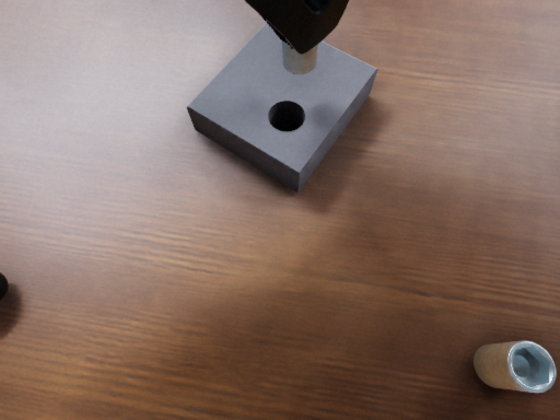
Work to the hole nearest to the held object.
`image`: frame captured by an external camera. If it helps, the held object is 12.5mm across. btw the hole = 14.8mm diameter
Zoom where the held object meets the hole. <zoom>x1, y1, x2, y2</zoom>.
<zoom>230, 10, 360, 140</zoom>
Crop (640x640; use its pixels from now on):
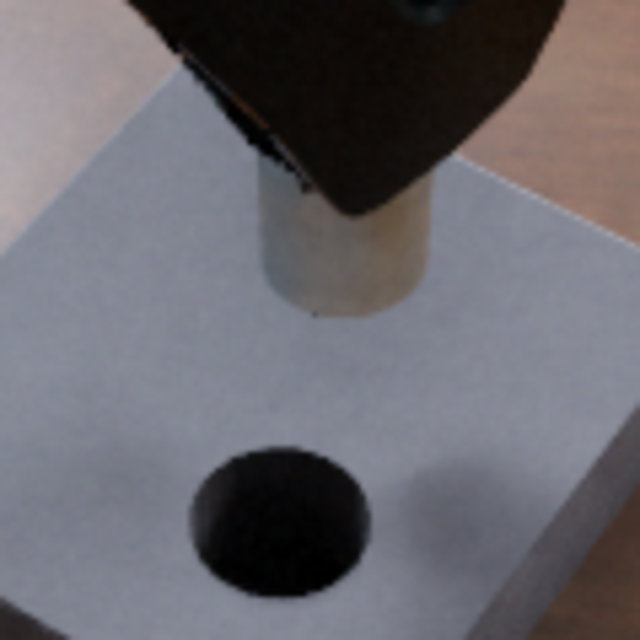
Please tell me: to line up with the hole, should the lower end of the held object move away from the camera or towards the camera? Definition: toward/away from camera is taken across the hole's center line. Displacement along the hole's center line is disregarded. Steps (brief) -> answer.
Lower end at (343,262), hole at (279,521)
Gap along the axis ≈ 16.4 mm
Pushed straight in, it lands at (335,410)
Its miss has a component of 112.9 px away from the camera
Scale that way ≈ 9.97 px/mm
Offset = 112.9 / 9.97 = 11.3 mm
Answer: towards
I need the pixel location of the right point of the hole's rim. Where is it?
(371,524)
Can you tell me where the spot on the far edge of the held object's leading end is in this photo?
(345,203)
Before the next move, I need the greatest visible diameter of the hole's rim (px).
182
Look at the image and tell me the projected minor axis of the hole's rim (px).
151
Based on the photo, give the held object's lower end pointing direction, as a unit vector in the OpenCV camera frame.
[0.03, 0.44, 0.90]
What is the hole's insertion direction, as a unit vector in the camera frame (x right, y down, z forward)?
[0.01, 0.37, 0.93]
